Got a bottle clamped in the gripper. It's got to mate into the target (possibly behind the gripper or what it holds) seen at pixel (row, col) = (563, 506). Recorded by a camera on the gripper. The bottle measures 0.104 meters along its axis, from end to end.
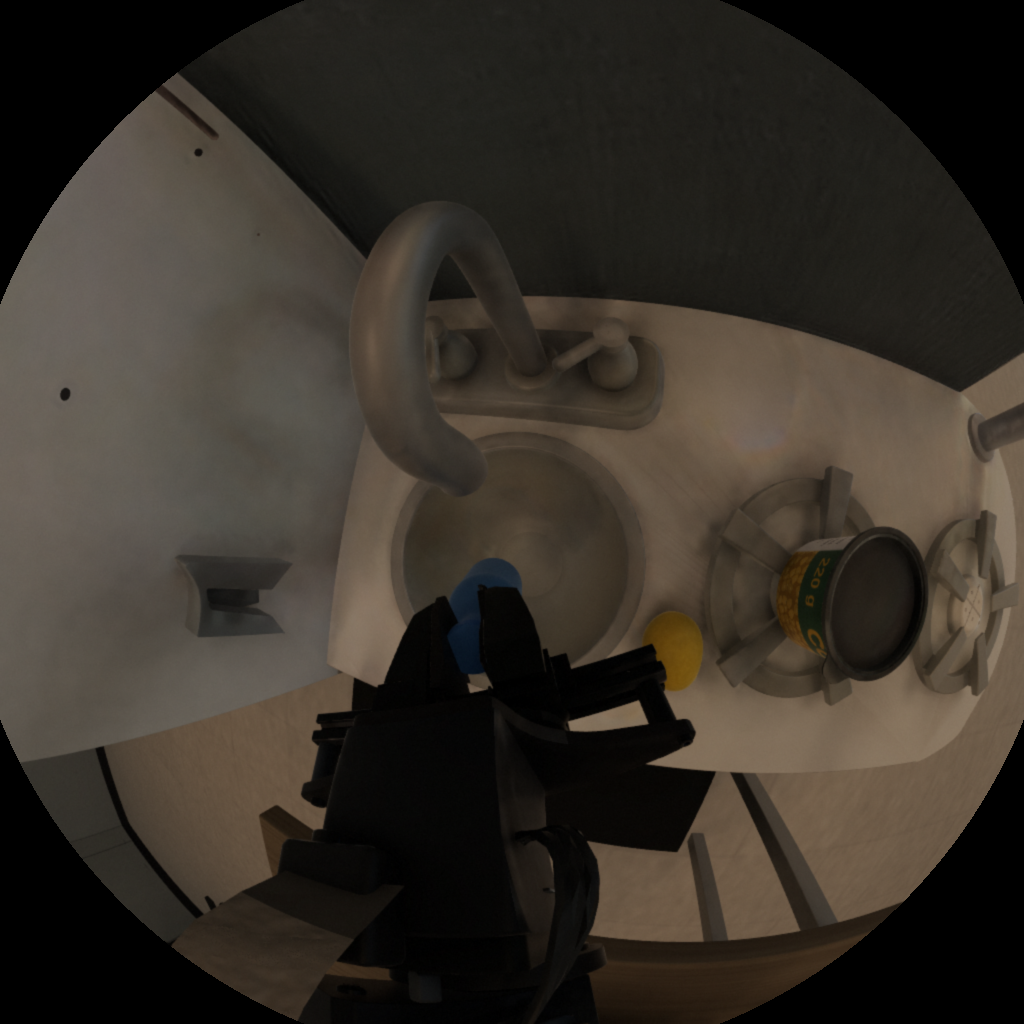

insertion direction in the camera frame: [0.26, 0.11, 0.96]
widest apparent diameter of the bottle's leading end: 56 px
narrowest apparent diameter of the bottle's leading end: 54 px
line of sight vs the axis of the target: 16°

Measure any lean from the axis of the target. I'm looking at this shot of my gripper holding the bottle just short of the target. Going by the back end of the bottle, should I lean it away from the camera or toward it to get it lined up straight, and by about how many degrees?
Away from the camera, 12°

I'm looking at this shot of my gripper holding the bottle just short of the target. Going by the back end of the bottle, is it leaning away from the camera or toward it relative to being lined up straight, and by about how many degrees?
Toward the camera, 12°
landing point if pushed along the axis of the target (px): [497, 584]
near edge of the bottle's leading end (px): [521, 579]
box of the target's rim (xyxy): [402, 448, 627, 678]
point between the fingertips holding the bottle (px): [471, 612]

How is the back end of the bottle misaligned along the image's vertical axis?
Tilted down
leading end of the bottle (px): [493, 585]
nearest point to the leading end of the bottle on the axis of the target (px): [502, 564]
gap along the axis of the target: 7.1 mm
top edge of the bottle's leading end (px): [488, 557]

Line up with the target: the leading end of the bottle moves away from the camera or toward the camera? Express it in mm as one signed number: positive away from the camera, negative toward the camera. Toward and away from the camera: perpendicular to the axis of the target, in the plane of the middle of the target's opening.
-7.4

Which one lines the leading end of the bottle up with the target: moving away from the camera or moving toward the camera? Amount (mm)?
toward, 7.4 mm
